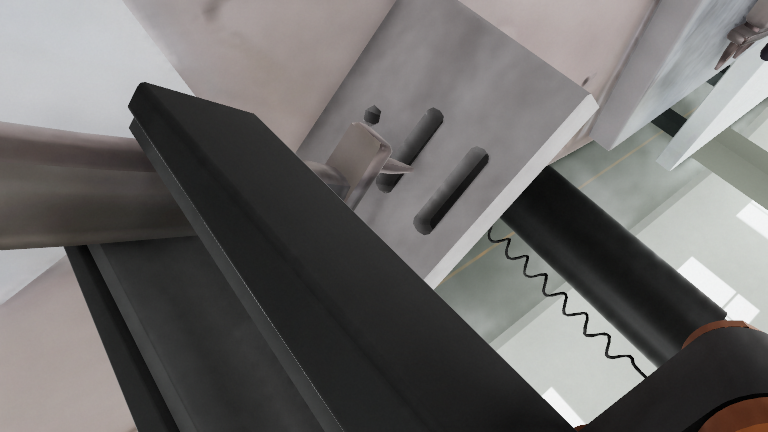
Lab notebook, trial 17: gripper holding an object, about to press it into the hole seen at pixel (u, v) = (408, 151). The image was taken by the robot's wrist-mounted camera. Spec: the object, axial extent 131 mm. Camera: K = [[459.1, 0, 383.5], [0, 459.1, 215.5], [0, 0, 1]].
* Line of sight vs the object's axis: 29°
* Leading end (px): [388, 200]
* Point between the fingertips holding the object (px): [172, 187]
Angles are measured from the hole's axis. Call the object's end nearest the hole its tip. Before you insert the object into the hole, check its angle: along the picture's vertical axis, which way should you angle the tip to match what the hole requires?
Down
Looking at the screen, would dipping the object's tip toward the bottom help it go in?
Yes
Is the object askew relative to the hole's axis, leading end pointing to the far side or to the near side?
Far side
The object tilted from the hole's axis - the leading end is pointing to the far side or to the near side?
Far side
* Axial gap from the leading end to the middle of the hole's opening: 0 mm
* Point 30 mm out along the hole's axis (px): [348, 131]
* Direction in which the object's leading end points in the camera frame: [0.49, -0.02, 0.87]
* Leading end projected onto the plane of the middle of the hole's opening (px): [388, 200]
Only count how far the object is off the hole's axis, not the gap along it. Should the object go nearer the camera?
Yes
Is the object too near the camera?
No
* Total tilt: 5°
